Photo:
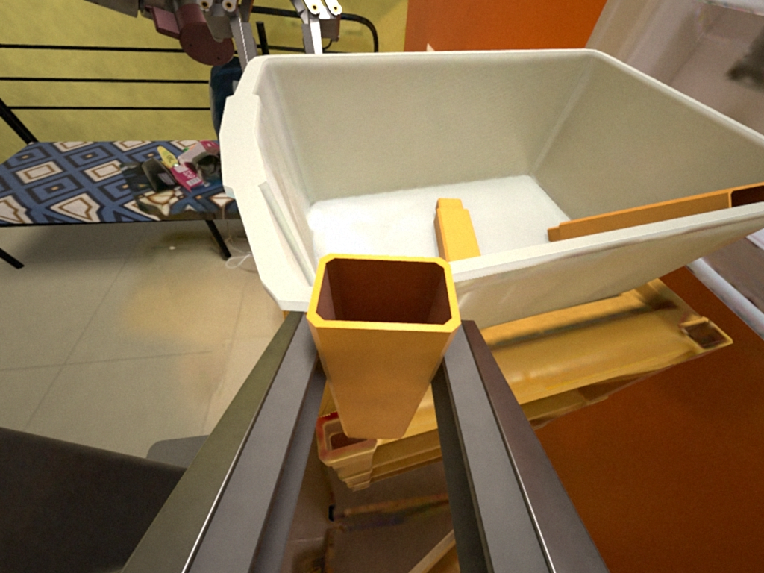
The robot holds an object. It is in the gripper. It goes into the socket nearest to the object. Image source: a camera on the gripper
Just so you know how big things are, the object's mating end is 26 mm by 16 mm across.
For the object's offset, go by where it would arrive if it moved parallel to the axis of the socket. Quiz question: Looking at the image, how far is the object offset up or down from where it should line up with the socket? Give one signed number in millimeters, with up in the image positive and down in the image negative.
+3 mm
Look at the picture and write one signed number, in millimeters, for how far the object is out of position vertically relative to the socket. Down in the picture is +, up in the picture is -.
-3 mm
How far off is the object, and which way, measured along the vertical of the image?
3 mm toward the top
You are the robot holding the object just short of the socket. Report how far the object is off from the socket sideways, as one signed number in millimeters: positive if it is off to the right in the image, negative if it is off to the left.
+18 mm
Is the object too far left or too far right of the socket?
right
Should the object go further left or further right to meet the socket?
left
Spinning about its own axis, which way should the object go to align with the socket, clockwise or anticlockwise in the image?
It should go anticlockwise.
